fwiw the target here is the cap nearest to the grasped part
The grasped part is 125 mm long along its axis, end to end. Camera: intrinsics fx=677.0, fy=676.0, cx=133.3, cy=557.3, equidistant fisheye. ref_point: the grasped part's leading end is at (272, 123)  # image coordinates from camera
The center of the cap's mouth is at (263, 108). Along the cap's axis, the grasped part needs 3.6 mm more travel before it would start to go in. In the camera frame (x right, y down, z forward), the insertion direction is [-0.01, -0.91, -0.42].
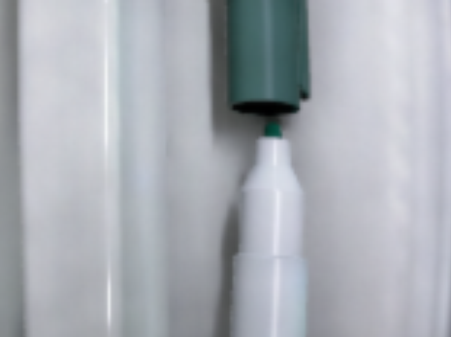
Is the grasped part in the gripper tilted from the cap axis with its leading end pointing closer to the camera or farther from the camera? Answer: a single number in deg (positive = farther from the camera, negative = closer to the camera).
0
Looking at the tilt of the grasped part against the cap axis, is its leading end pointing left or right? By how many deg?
1° right
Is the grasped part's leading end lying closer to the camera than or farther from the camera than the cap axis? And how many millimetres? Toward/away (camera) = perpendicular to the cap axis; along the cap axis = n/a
Hard to tell from this view: somewhere between 7 mm closer and 5 mm farther. A closer look or another angle would help.
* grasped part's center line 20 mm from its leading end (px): (271, 211)
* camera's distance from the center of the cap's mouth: 15.5 cm
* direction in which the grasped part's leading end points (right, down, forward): [0.00, -0.91, -0.41]
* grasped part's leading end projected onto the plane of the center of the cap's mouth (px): (272, 107)
